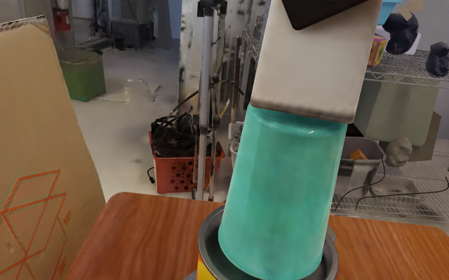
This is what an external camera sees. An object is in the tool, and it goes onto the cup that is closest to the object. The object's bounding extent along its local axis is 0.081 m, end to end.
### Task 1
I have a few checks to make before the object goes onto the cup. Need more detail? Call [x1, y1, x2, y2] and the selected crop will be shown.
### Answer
[220, 0, 390, 170]
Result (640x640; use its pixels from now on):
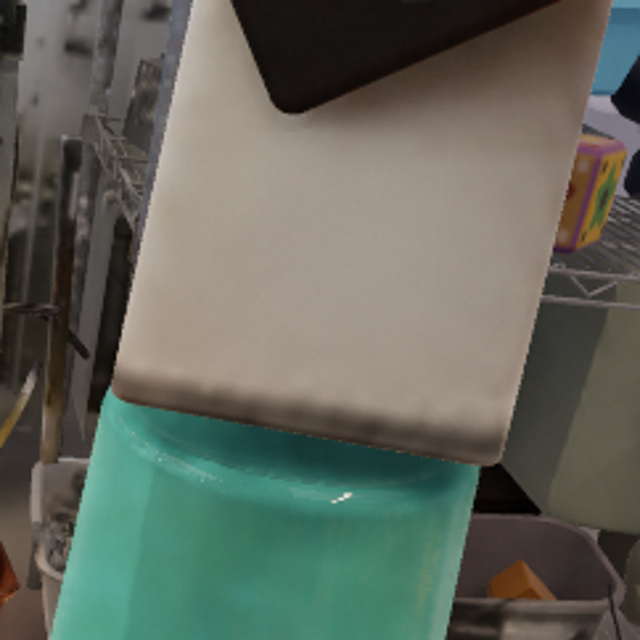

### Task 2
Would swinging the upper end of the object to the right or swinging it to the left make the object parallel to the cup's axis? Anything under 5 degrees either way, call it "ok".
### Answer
ok

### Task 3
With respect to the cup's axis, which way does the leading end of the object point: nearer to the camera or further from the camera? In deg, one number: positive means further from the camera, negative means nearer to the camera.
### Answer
1

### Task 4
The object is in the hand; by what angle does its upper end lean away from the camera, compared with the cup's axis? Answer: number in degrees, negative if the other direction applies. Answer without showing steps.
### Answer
-1

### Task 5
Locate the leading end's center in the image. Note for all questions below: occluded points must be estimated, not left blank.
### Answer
[302, 369]

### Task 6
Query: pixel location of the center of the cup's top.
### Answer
[291, 413]

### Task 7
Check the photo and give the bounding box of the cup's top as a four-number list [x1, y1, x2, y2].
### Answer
[106, 347, 478, 497]

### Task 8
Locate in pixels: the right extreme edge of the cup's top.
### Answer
[482, 449]

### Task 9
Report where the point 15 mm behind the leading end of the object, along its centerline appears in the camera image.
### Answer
[335, 223]

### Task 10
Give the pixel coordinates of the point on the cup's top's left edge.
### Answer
[109, 378]

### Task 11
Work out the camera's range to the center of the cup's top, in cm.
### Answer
13.7 cm

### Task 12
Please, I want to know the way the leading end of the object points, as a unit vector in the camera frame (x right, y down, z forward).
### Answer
[-0.11, 0.87, 0.48]

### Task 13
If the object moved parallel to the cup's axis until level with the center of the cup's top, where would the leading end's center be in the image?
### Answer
[293, 412]
